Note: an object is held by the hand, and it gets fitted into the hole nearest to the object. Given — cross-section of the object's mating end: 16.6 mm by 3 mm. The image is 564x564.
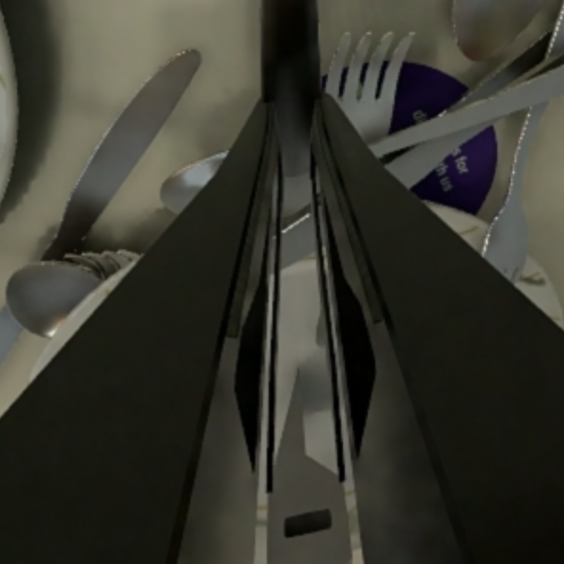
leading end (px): [294, 172]
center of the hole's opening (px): [307, 523]
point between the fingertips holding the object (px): [292, 115]
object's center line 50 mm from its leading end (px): [288, 11]
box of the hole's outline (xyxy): [283, 507, 332, 539]
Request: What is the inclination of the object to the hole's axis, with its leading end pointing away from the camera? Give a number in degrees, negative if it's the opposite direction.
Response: 5.4
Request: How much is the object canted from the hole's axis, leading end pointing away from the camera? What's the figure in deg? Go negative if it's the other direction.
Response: 5.4
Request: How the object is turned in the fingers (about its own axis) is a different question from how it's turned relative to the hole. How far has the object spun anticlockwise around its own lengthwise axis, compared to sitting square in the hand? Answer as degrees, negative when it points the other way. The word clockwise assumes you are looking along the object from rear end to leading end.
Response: 2.0
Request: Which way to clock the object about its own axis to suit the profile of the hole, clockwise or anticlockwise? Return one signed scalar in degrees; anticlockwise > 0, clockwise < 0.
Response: -0.4
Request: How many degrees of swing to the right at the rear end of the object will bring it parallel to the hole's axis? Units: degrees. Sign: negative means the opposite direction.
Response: 1.6
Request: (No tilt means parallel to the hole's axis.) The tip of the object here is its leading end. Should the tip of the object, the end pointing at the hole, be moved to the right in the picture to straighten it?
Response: No
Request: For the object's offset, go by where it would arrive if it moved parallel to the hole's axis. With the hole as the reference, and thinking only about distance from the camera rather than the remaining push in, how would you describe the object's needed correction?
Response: Closer to the camera
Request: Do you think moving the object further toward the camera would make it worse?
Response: No
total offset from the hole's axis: 8.2 mm
